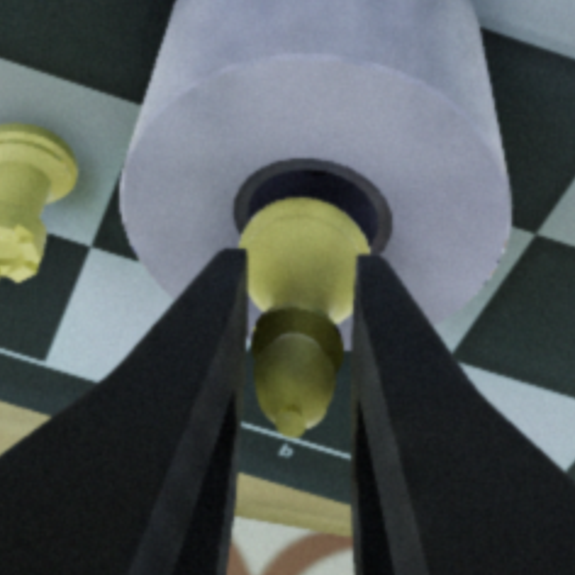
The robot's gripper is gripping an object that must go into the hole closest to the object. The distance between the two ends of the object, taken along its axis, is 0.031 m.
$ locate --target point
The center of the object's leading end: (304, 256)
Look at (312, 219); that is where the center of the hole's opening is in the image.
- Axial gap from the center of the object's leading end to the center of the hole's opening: 6.9 mm
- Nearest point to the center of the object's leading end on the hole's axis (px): (310, 257)
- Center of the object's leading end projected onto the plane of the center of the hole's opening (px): (307, 217)
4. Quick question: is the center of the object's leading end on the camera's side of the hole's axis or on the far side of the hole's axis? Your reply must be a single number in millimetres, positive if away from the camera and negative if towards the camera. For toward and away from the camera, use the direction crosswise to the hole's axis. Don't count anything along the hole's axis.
-0.2
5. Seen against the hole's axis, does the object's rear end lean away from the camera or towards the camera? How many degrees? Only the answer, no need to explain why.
18° towards
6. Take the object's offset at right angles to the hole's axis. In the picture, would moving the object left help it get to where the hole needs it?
No
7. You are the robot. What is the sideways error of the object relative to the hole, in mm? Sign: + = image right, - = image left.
-0.7 mm
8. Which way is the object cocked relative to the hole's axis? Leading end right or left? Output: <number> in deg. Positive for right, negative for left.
-1
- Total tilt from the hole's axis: 18°
